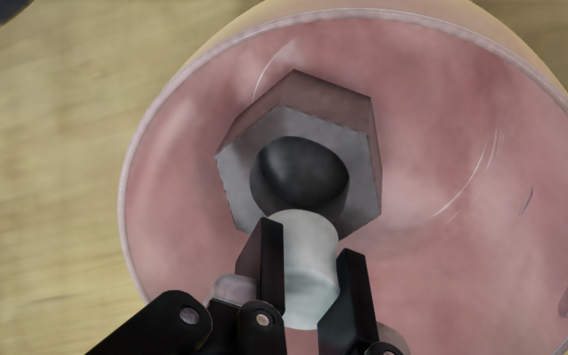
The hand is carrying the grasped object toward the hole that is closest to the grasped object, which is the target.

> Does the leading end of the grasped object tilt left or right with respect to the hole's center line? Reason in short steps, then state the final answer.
Leading end at (295, 237)
20 mm back along its center line: (294, 282)
If it were straight, that would be at (286, 273)
The difference has a component of 10.0 px right
At about 3.22 px/mm, that's 10.0 / 3.22 = 3.1 mm
Its back end leans asin(3.1 / 20) = 9° that way, so its leading end points left
Final answer: Left
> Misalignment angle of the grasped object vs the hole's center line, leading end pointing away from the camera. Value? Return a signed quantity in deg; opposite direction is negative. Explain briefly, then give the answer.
If it were straight, the grasped object would be seen about 35° from end-on
It's seen about 44° from end-on
Its back end leans 44 - 35 = 9° away from the camera, so its leading end points towards the camera
Final answer: -9
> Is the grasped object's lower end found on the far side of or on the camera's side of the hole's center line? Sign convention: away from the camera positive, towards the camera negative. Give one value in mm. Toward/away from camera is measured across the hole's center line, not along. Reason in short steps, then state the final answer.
Leading end at (295, 237), hole at (297, 185)
Gap along the axis ≈ 6.4 mm
Pushed straight in, it lands at (298, 227)
Its miss has a component of 40.5 px away from the camera
Scale that way ≈ 2.49 px/mm
Offset = 40.5 / 2.49 = 16.3 mm
Final answer: 16.3
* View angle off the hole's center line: 30°
